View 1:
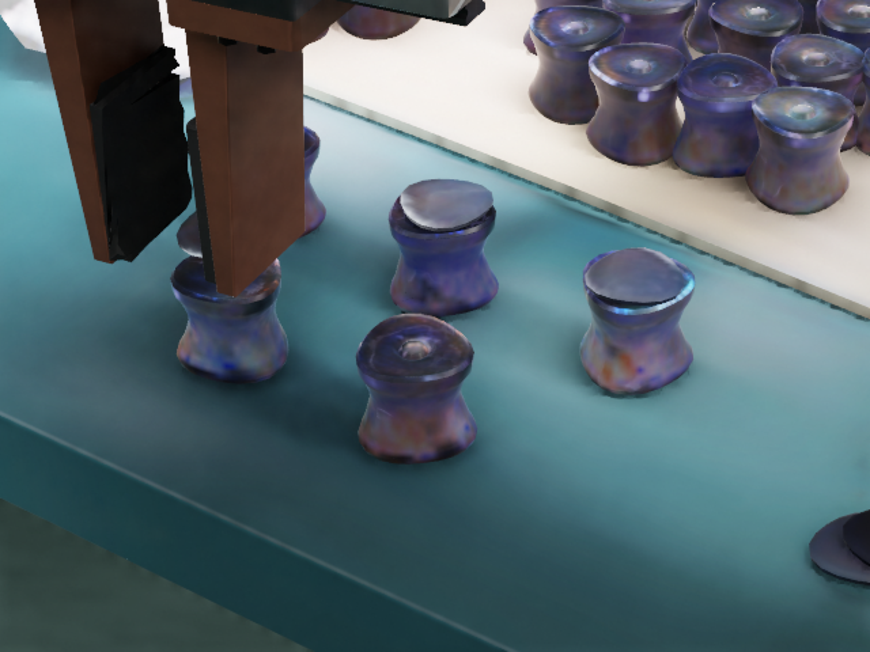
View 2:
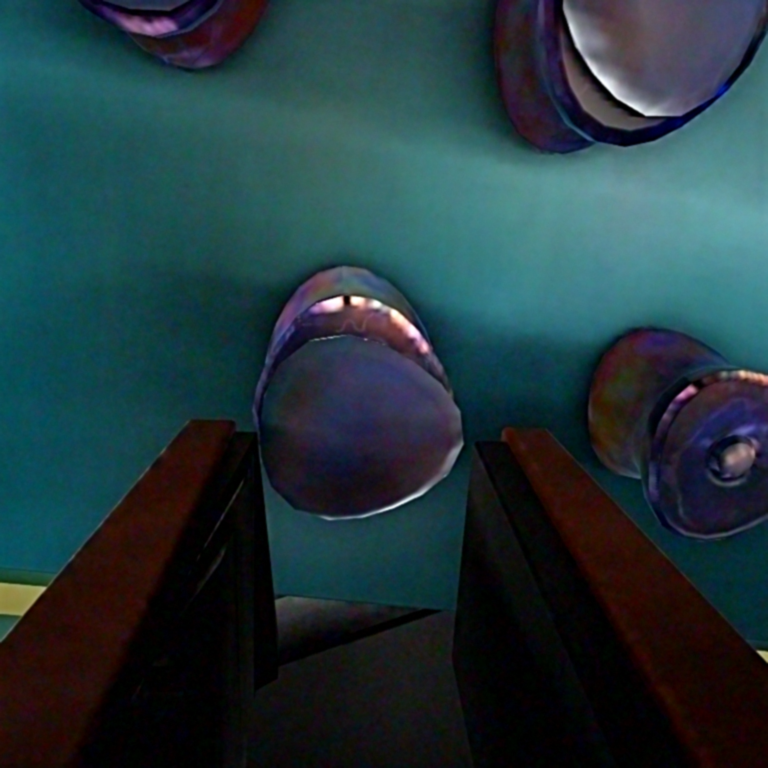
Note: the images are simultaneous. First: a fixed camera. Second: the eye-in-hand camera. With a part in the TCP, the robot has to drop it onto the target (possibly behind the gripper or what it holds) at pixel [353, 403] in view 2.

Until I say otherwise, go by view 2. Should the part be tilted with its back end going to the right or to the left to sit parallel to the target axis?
Right
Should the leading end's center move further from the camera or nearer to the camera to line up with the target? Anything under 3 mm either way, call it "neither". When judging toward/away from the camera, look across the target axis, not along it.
neither
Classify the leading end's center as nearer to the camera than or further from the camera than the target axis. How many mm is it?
0.7 mm nearer
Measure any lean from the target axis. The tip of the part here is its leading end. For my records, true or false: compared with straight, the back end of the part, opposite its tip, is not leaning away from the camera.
False
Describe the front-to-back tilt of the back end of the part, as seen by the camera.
Leaning away from the camera
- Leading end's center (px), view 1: (226, 231)
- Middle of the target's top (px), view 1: (228, 270)
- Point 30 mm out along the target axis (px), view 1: (217, 145)
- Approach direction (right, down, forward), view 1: [0.02, 0.82, 0.58]
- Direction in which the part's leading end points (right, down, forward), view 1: [0.08, 0.77, 0.63]
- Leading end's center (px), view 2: (356, 430)
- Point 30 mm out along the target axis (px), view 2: (366, 555)
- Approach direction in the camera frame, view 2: [-0.08, -0.32, 0.94]
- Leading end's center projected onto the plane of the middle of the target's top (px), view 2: (353, 397)
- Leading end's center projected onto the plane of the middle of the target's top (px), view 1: (230, 269)
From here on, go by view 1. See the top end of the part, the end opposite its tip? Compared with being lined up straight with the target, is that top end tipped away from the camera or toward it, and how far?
Toward the camera, 3 degrees.
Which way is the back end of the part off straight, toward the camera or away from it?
Toward the camera, by 3°.
